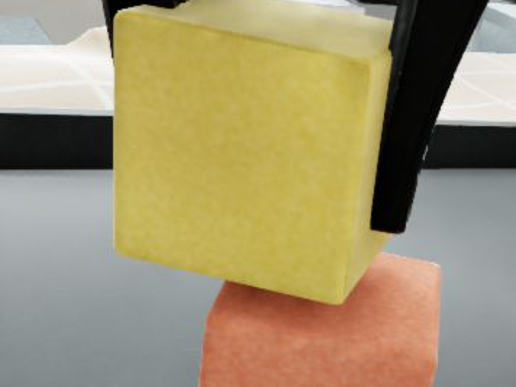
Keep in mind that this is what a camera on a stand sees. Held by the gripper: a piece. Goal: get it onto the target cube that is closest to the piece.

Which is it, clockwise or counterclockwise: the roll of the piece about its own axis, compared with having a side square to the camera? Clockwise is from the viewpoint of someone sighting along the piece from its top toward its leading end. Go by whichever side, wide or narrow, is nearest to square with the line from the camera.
Clockwise

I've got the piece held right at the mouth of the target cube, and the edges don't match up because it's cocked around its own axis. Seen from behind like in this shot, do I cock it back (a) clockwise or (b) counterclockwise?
b

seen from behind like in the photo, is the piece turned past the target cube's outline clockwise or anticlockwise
clockwise

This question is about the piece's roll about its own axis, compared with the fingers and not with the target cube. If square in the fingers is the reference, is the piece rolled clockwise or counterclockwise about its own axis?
Clockwise

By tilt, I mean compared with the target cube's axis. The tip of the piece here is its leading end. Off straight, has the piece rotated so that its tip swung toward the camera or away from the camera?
Toward the camera

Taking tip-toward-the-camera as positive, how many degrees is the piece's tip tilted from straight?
2 degrees

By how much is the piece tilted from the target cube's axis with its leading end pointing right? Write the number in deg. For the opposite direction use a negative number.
3

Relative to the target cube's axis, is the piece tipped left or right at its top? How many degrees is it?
Left, 3°

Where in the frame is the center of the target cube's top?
(336, 284)

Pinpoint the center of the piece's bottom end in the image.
(267, 242)

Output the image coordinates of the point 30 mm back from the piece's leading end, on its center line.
(283, 50)

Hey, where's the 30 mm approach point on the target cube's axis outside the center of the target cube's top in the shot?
(367, 105)

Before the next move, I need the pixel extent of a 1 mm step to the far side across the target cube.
2.8

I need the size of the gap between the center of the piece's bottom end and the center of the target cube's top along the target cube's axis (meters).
0.005 m

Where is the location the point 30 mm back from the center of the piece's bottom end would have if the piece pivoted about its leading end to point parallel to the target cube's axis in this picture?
(291, 53)

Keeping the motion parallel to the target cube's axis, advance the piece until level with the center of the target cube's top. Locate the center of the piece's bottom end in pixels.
(264, 271)
